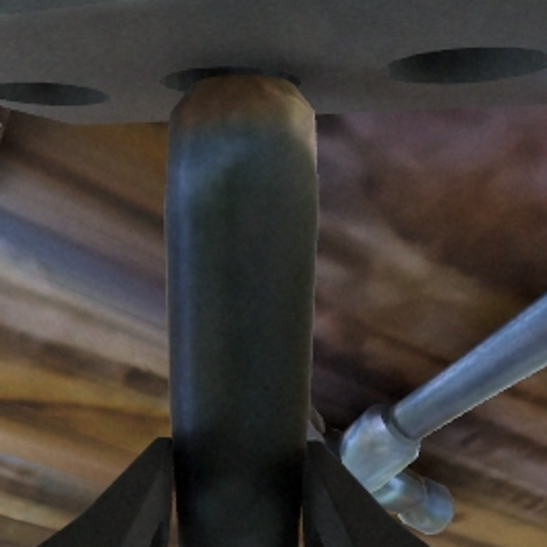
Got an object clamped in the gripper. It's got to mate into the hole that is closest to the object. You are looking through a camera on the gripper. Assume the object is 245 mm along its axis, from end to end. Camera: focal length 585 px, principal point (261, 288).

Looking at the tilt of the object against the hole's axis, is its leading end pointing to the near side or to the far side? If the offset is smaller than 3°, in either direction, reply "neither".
neither
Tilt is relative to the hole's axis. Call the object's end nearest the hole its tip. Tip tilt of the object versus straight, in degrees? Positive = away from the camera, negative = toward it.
+2°
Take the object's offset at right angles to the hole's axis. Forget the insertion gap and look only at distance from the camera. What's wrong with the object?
Too close to the camera.
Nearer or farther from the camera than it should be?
nearer
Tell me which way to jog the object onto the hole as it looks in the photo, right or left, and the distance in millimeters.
Left, 2.3 millimeters
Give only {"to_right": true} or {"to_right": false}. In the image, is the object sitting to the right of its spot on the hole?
{"to_right": true}
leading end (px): (242, 87)
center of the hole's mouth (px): (230, 83)
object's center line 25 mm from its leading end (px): (240, 225)
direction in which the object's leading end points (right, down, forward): [0.01, -1.00, -0.08]
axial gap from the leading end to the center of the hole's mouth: 2.9 mm
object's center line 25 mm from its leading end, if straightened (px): (240, 225)
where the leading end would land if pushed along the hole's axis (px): (242, 70)
